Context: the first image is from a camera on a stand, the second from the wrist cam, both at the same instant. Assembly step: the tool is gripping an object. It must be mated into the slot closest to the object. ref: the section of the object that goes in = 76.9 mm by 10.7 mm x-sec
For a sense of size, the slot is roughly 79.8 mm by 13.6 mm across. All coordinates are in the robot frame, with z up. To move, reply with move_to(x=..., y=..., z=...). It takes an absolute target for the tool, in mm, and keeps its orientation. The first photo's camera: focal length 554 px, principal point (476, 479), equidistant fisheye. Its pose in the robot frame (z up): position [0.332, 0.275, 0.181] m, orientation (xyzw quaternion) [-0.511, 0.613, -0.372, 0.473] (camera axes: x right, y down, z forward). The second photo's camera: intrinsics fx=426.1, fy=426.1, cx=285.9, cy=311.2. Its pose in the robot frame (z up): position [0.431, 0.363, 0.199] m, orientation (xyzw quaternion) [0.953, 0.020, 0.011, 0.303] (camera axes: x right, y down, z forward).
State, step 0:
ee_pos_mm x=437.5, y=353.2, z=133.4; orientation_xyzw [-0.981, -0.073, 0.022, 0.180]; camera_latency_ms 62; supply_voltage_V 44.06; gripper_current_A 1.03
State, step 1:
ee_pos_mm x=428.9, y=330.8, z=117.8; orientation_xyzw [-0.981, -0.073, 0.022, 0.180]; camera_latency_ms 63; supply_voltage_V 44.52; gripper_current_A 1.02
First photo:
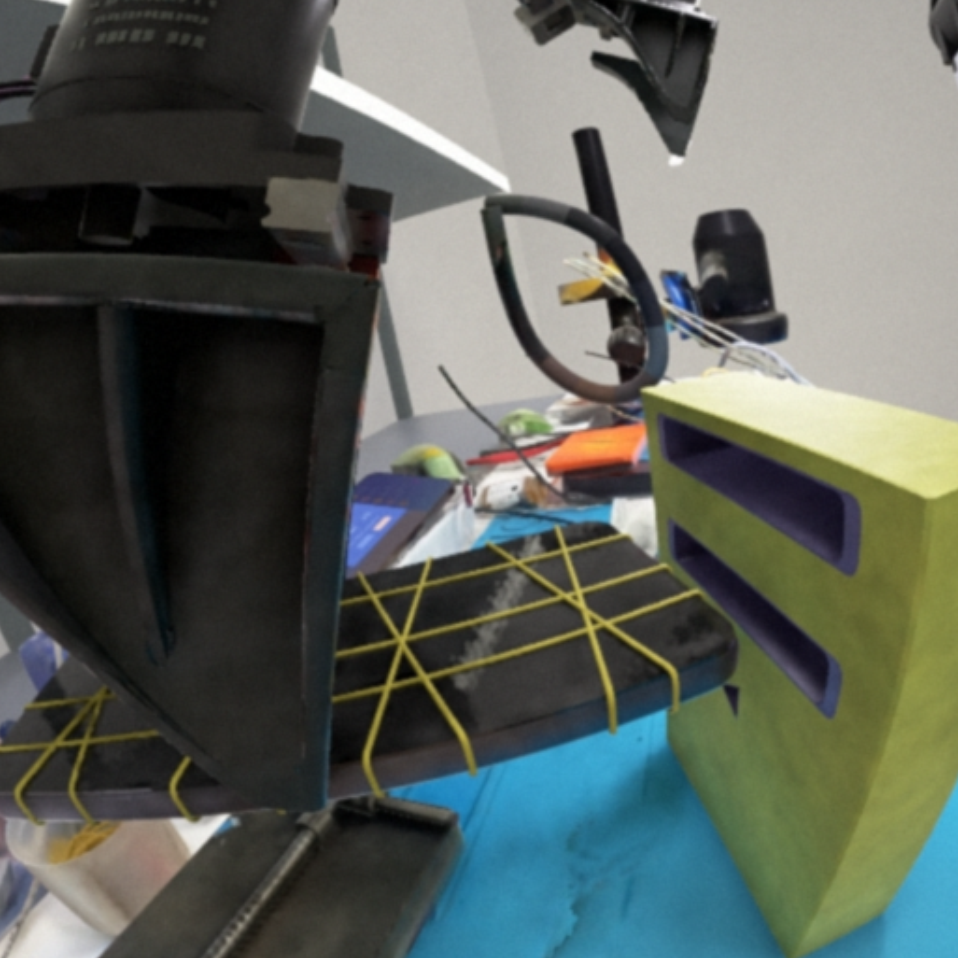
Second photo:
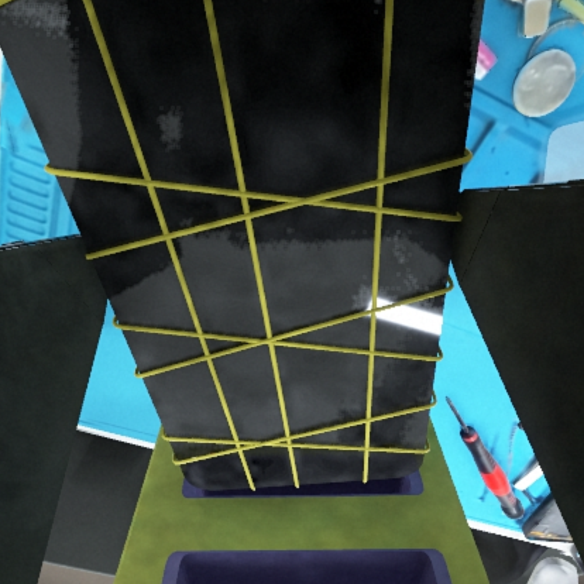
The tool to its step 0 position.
move_to(x=437.5, y=353.2, z=133.4)

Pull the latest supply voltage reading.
44.52 V

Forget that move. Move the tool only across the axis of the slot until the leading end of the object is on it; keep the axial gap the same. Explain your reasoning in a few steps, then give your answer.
Now at x=428.9, y=330.8, z=117.8
Move by x=-0.2, y=0.0, z=-11.4
x: 428.9 - 0.2 = 428.7
y: 330.8 + 0.0 = 330.8
z: 117.8 - 11.4 = 106.4
Answer: move_to(x=428.7, y=330.8, z=106.4)
